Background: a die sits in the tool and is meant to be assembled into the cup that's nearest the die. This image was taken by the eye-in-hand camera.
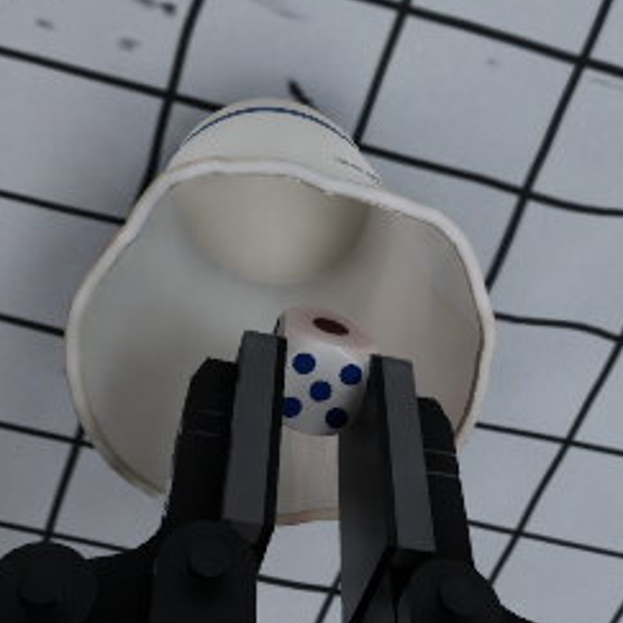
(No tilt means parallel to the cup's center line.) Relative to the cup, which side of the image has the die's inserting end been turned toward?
Left
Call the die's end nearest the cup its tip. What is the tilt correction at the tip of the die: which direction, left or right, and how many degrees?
Right, 3°
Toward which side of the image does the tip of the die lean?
Left
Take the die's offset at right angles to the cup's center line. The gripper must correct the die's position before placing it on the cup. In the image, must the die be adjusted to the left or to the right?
To the left
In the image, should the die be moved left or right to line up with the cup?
Left
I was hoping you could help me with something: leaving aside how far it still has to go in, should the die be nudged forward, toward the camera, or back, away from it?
back
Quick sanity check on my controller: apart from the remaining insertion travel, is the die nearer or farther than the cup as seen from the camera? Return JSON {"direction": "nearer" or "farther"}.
{"direction": "nearer"}
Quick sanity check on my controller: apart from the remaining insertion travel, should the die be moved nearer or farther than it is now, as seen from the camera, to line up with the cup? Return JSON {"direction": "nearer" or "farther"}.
{"direction": "farther"}
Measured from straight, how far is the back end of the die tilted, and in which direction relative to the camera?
10°, toward the camera
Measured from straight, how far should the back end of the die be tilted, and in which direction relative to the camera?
10°, away from the camera
